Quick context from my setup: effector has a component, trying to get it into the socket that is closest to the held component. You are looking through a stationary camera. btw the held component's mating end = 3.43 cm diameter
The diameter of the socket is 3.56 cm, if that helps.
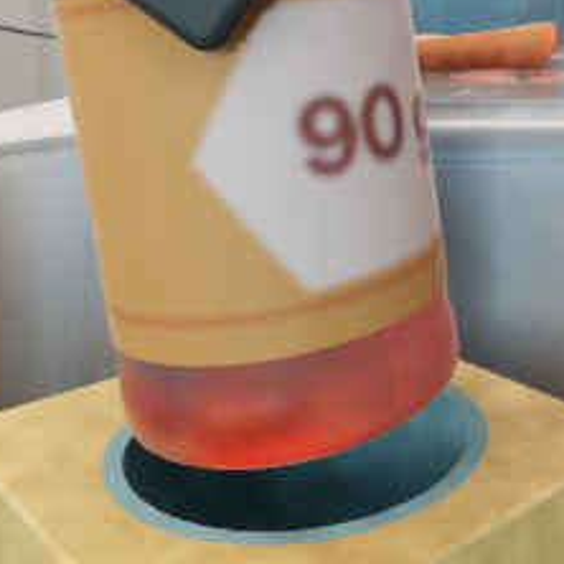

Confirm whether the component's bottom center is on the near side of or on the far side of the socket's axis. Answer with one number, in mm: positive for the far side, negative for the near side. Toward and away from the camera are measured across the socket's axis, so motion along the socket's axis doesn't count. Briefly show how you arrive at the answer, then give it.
Bottom at [299, 392], socket at [301, 433]
Gap along the axis ≈ 4.5 mm
Pushed straight in, it lands at [300, 433]
Its miss has a component of 0.8 px to the near side
Scale that way ≈ 4.44 px/mm
Offset = 0.8 / 4.44 = 0.2 mm
Answer: -0.2
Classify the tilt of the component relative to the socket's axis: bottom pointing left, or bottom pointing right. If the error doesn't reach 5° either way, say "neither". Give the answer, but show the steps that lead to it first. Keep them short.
Bottom at [299, 392]
30 mm back along its center line: [254, 109]
If it were straight, that would be at [290, 106]
The difference has a component of 36.1 px left
At about 10.14 px/mm, that's 36.1 / 10.14 = 3.6 mm
Its upper end leans asin(3.6 / 30) = 7° that way, so its bottom points right
Answer: right
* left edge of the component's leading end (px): [132, 426]
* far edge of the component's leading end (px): [298, 337]
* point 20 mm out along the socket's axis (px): [295, 247]
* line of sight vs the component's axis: 68°
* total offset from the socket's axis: 0.2 mm
